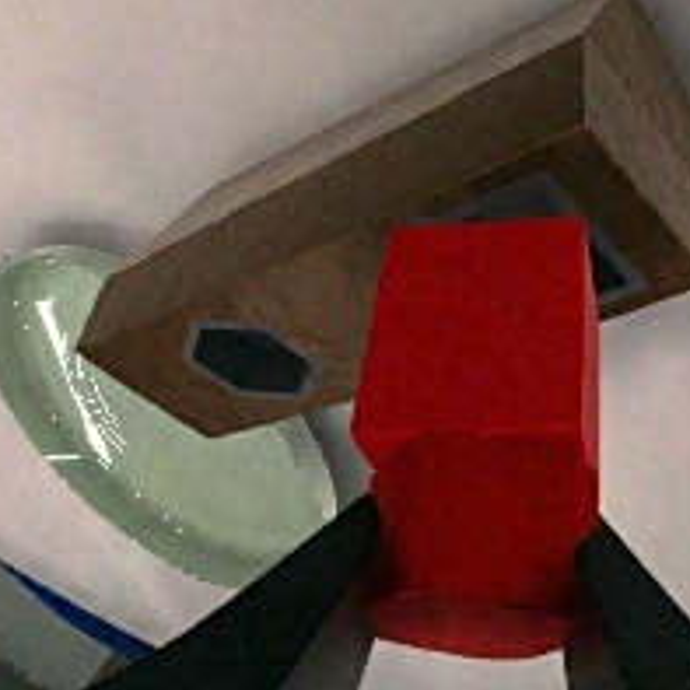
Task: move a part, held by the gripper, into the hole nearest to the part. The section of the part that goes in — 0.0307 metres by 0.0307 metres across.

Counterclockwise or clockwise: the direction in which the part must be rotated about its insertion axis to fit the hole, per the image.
counterclockwise
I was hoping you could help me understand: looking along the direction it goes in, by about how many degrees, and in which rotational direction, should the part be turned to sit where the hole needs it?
25° counterclockwise
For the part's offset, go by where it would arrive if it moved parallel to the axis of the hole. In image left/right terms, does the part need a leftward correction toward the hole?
No
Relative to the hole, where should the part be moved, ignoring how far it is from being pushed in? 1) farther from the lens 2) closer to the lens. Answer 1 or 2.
1
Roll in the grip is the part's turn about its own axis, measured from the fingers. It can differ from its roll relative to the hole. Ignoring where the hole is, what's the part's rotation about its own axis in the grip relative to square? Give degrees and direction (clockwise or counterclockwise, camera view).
12° counterclockwise
